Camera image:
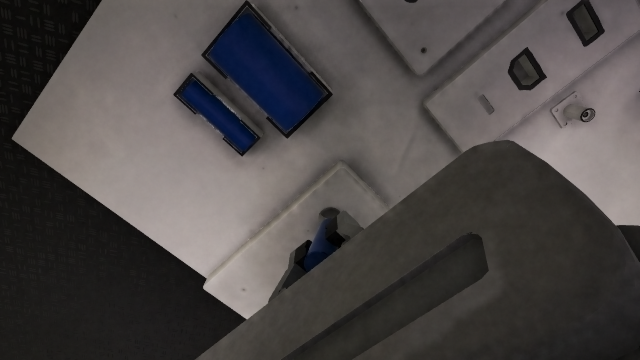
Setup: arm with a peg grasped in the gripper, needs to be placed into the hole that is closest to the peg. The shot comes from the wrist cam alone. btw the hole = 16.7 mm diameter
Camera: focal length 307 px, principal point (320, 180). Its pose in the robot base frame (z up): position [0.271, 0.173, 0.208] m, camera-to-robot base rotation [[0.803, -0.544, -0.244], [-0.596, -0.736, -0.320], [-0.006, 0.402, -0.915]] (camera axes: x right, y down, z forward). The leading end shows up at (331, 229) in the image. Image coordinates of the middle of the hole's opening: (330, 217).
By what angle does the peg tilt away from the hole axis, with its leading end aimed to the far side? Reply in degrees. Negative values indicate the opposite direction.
10
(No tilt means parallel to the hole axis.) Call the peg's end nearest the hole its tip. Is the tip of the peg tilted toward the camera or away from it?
away
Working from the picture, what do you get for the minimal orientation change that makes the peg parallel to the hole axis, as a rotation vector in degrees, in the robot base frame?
[14, 2, 0]
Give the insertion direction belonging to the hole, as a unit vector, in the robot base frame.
[0.00, 0.00, -1.00]
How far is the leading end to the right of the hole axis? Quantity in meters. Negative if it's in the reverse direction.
0.0002
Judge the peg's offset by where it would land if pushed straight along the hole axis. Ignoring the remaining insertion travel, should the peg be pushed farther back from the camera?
No.
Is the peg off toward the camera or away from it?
away
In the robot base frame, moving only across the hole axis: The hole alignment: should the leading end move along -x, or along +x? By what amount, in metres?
+x, 0.0009 m
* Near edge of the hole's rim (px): (329, 207)
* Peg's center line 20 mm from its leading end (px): (326, 241)
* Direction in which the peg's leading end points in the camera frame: [0.17, -0.23, 0.96]
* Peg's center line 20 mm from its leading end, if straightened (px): (332, 246)
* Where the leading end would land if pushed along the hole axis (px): (330, 220)
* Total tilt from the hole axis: 14 deg
